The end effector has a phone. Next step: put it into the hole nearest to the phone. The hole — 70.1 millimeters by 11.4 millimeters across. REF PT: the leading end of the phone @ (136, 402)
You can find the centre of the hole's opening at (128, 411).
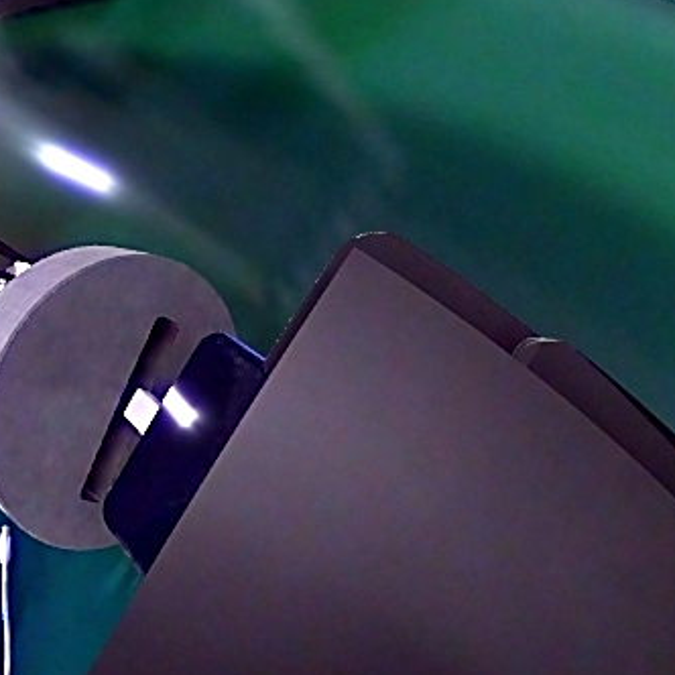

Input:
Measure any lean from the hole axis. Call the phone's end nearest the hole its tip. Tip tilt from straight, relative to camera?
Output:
3° away from the camera.
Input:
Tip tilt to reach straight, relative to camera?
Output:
3° toward the camera.
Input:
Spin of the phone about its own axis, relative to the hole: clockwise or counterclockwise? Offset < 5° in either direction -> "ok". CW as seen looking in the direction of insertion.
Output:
ok
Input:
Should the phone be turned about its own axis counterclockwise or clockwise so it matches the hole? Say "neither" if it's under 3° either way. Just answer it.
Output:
neither
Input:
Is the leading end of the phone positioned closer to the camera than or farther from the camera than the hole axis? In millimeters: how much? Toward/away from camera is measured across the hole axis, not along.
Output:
1.0 mm closer
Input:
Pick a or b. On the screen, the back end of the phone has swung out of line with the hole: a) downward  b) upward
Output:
a
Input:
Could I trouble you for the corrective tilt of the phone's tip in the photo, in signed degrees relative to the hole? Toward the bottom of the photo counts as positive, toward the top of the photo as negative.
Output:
+11°
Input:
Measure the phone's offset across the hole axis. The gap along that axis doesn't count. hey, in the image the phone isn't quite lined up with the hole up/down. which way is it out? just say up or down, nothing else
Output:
up
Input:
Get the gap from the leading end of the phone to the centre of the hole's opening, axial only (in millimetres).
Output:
2.4
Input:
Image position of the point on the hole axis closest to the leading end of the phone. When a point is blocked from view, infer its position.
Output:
(132, 413)
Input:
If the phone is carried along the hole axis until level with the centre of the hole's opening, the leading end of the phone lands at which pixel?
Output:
(132, 400)
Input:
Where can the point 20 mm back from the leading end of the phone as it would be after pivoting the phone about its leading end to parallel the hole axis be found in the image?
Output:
(171, 421)
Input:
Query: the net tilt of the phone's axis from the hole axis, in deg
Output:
11
